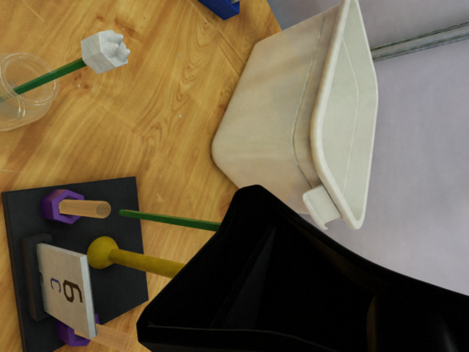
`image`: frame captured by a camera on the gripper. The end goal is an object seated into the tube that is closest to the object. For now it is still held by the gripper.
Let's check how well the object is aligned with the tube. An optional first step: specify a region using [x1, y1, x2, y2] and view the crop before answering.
[70, 160, 170, 260]
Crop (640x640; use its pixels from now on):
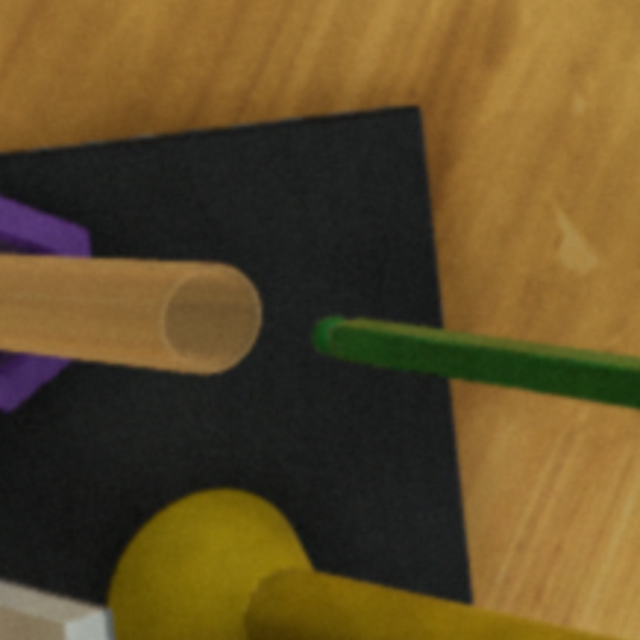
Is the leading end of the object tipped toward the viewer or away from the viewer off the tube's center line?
away
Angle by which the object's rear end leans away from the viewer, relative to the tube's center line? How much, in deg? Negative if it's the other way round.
-3
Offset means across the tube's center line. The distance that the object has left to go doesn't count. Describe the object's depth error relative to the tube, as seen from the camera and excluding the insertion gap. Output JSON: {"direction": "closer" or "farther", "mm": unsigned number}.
{"direction": "farther", "mm": 10.0}
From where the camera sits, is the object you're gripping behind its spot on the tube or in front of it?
Behind
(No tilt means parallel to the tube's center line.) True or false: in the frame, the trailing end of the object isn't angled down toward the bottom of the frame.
False
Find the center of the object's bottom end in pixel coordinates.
[323, 334]
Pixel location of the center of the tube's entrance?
[210, 318]
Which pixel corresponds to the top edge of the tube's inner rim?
[217, 272]
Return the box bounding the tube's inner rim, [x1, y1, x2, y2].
[164, 272, 254, 364]
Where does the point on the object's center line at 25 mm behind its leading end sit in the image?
[441, 352]
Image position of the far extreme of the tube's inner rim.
[253, 322]
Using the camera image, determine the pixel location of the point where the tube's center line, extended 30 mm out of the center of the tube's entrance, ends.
[361, 330]
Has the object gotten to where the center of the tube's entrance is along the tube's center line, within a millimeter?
no
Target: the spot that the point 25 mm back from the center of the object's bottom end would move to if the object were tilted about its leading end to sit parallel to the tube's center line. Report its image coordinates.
[453, 345]
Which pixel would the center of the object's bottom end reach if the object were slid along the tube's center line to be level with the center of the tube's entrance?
[289, 331]
